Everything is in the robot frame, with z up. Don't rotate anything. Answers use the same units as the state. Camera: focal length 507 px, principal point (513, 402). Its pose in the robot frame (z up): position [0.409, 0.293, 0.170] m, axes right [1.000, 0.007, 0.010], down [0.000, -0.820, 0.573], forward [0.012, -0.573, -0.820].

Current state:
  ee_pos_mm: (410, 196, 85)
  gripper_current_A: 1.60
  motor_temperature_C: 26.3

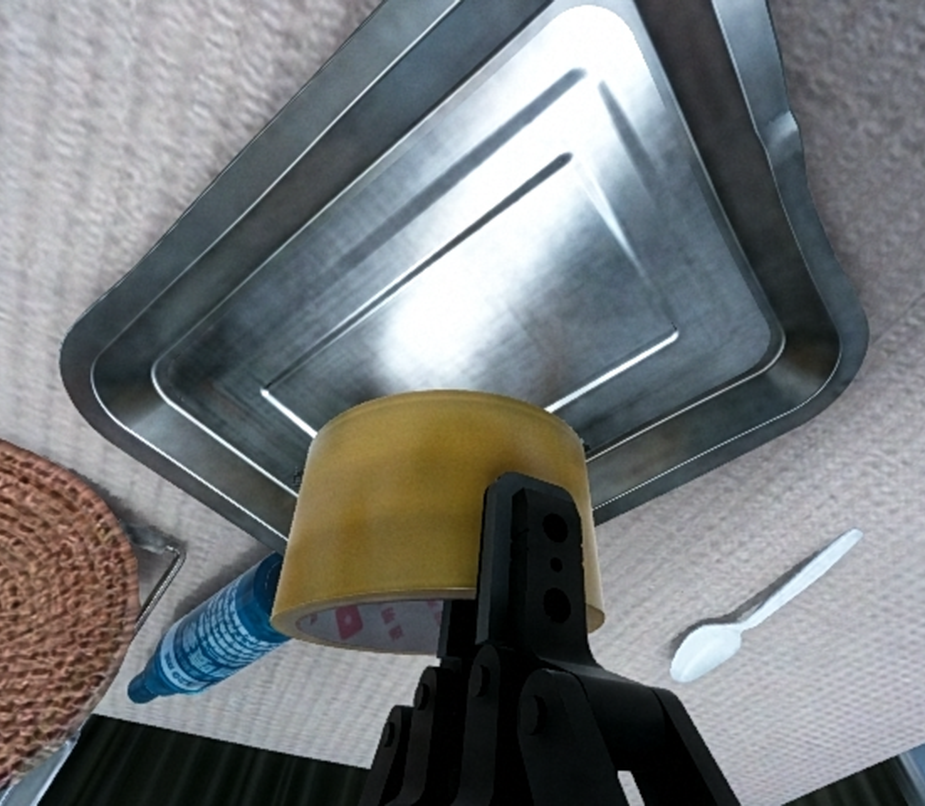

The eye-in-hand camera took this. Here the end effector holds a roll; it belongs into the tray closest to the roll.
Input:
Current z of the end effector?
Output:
85 mm
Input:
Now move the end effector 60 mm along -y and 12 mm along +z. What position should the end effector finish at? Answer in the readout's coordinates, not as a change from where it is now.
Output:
(410, 136, 97)
